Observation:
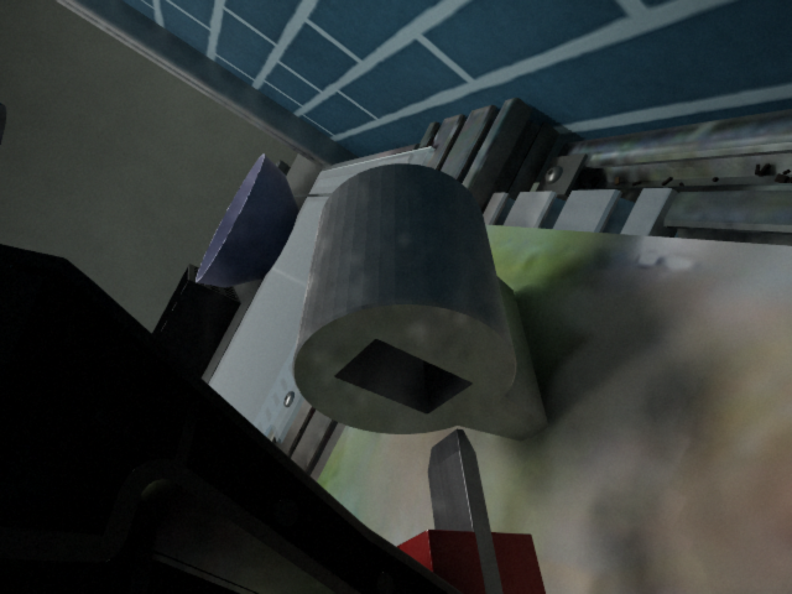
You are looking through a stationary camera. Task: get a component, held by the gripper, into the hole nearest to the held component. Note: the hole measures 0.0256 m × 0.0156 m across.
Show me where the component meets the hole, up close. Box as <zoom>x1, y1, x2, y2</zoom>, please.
<zoom>160, 204, 550, 594</zoom>
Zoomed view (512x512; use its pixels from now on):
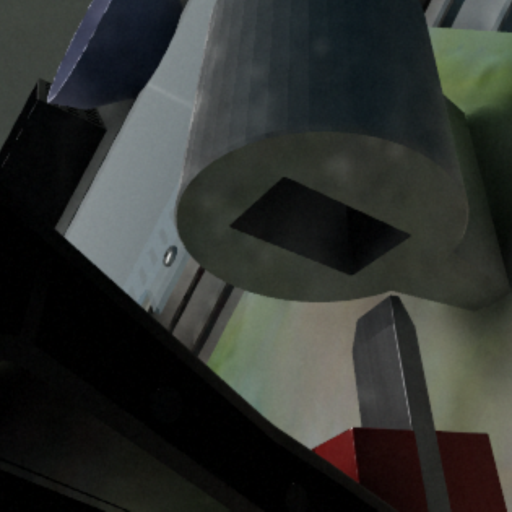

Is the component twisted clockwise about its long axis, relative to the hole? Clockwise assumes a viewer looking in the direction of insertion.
no

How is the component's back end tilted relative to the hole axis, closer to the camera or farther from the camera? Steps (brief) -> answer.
Leading end at (377, 307)
20 mm back along its center line: (400, 449)
If it were straight, that would be at (389, 446)
The difference has a component of 4.7 px farther from the camera
At about 2.47 px/mm, that's 4.7 / 2.47 = 1.9 mm
Its back end leans asin(1.9 / 20) = 5° that way, so its leading end points closer to the camera
=> farther

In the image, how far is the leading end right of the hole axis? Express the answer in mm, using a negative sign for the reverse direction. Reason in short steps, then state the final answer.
Leading end at (377, 307), hole at (321, 231)
Gap along the axis ≈ 11.0 mm
Pushed straight in, it lands at (372, 247)
Its miss has a component of 49.8 px right
Scale that way ≈ 6.06 px/mm
Offset = 49.8 / 6.06 = 8.2 mm
=> 8.2

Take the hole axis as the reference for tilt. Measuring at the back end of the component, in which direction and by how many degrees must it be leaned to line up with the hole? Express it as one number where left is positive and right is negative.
+4°

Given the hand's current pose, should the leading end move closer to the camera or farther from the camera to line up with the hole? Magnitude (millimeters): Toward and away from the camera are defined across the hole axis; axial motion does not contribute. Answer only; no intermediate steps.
closer, 5.5 mm

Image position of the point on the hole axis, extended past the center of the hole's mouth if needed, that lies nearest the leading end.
(322, 291)
